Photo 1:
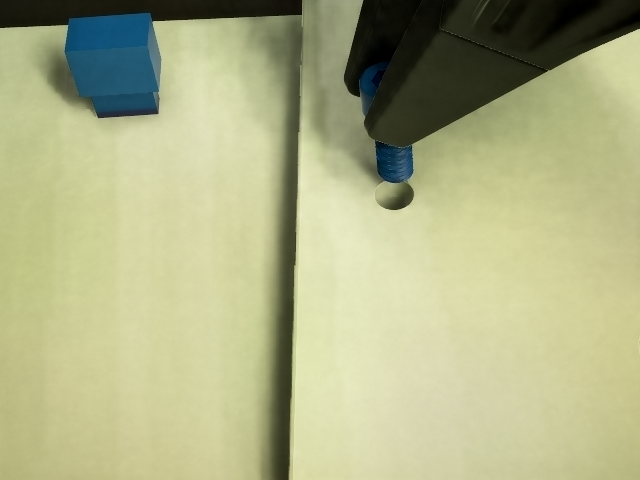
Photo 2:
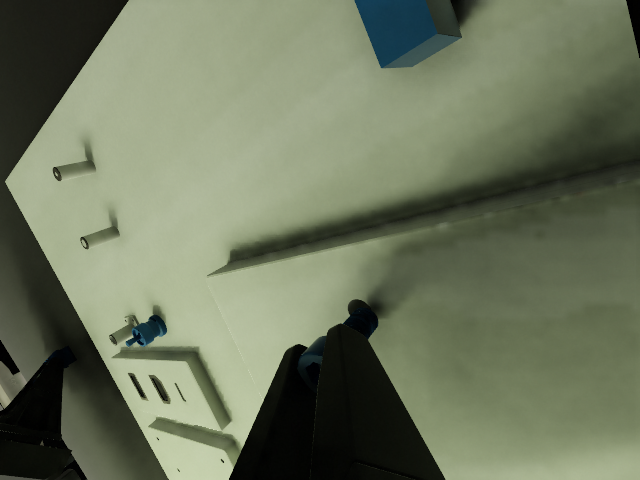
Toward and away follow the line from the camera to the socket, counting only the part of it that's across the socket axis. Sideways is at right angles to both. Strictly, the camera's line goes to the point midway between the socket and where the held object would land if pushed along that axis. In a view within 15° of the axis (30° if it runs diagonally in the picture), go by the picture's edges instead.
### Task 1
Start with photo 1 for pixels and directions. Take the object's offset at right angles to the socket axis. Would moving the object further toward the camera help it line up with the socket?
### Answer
Yes
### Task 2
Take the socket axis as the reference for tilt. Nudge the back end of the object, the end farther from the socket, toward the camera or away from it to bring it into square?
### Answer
Toward the camera
